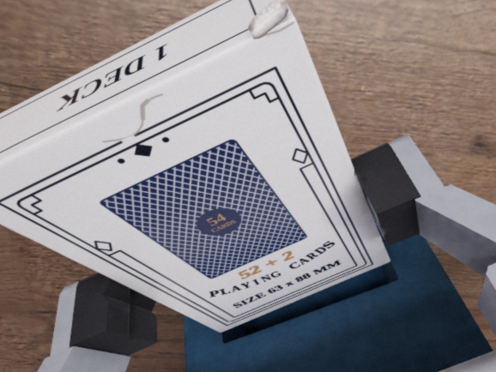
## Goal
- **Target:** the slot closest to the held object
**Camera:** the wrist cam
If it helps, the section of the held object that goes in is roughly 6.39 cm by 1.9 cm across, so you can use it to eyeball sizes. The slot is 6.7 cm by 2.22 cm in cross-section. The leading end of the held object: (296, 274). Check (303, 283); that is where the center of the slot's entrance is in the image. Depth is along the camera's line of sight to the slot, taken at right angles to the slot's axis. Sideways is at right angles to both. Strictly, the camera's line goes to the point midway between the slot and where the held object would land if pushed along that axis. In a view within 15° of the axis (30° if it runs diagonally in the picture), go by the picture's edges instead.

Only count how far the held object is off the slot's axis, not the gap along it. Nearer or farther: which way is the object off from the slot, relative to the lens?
Nearer

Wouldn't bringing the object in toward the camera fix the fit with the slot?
No

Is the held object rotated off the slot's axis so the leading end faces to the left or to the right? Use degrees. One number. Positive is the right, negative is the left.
+8

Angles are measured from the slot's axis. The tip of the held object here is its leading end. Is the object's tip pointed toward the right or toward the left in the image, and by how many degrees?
Toward the right, 8°
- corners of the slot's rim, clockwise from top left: (216, 287), (374, 230), (399, 279), (222, 344)
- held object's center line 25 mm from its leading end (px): (268, 243)
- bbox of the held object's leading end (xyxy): [215, 217, 391, 334]
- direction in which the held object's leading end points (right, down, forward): [0.34, 0.58, 0.74]
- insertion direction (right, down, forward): [0.22, 0.64, 0.74]
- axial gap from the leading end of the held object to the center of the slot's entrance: 10 mm
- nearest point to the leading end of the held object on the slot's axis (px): (297, 272)
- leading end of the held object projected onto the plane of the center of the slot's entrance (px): (303, 285)
